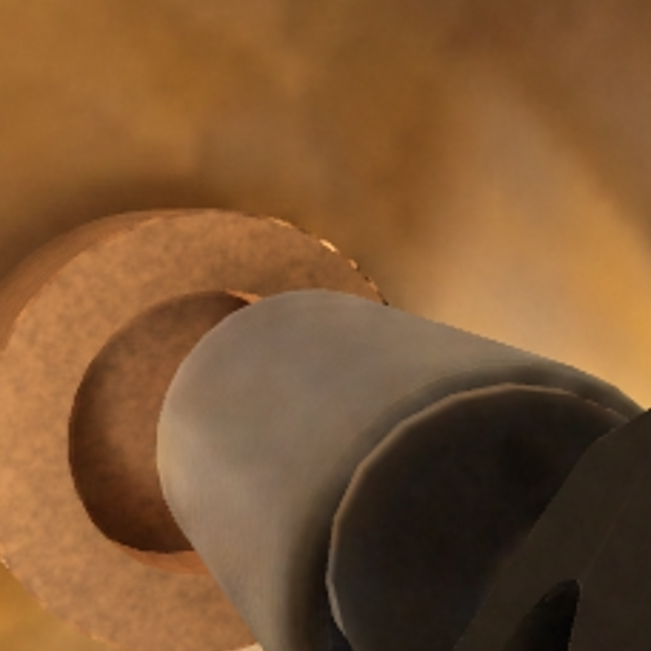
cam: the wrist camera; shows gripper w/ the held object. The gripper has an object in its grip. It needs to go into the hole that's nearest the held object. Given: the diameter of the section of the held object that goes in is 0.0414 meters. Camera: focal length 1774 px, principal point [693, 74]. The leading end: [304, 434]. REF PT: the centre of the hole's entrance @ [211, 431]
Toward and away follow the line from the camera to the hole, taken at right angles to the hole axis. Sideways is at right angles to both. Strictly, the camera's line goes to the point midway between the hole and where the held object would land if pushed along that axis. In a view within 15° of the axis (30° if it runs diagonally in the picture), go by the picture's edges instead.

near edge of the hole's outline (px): [80, 379]
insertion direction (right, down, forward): [-0.49, 0.07, 0.87]
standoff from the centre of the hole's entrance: 24.7 mm
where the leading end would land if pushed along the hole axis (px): [256, 416]
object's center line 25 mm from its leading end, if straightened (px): [361, 455]
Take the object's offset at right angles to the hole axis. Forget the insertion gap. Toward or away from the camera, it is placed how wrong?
Too far away from the camera
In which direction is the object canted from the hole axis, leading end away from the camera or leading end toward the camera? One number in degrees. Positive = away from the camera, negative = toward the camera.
3.4
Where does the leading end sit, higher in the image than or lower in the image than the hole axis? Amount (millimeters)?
higher, 4.4 mm
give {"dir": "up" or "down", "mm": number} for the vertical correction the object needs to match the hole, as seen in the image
{"dir": "down", "mm": 4.4}
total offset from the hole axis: 7.1 mm
